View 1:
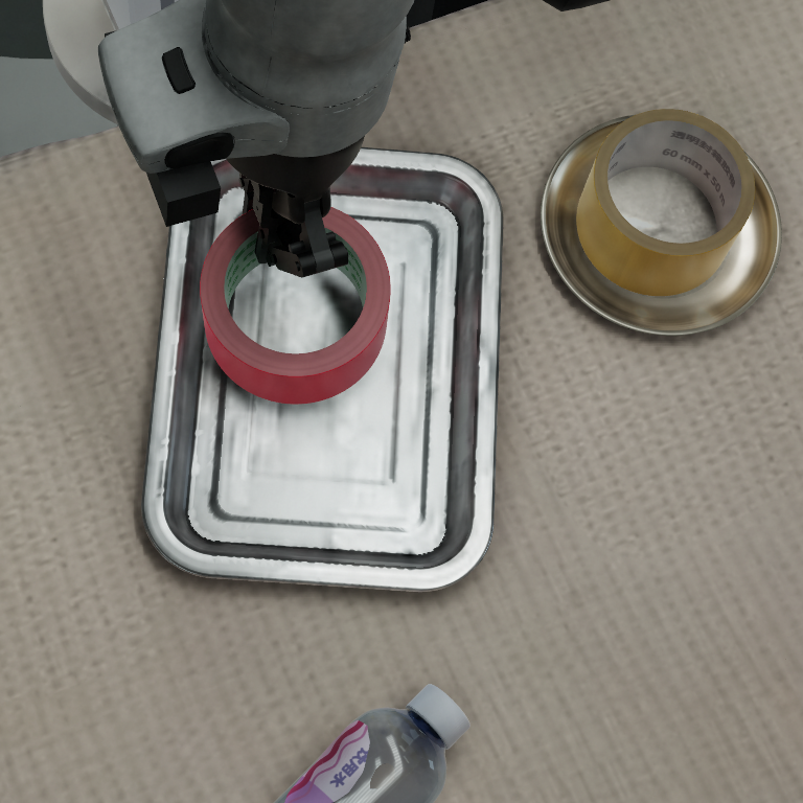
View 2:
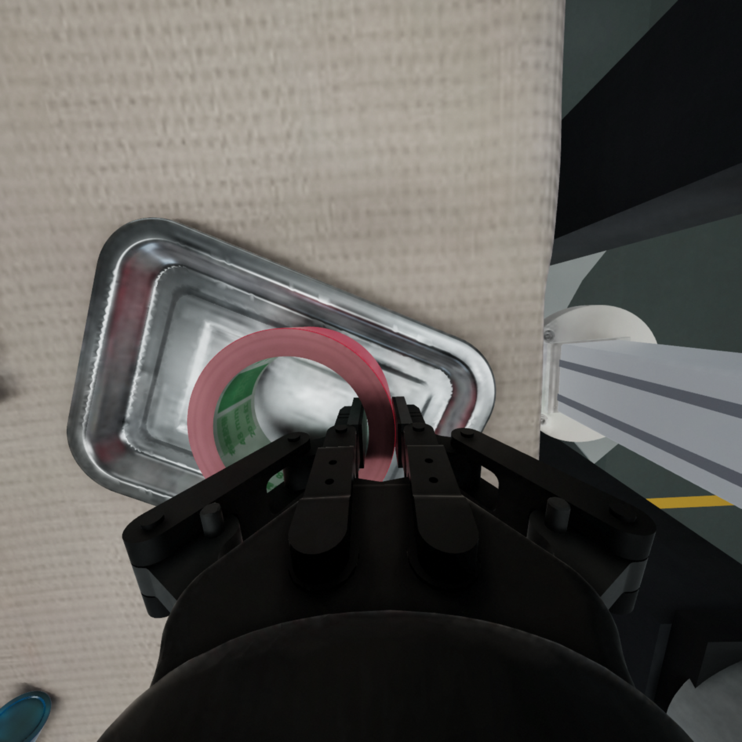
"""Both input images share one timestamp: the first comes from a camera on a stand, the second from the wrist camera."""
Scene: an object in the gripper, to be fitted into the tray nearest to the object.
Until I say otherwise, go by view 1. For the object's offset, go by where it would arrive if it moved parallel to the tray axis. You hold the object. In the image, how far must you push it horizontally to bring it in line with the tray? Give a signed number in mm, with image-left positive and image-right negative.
-20.2 mm
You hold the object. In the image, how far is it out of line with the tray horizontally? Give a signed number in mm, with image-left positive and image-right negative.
+20.2 mm
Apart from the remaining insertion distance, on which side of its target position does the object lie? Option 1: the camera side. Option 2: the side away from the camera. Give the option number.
2
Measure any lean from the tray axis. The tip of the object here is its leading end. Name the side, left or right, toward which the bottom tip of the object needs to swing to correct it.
left
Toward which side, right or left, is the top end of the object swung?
left
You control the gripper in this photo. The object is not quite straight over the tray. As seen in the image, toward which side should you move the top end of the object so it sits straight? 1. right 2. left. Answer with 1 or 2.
1
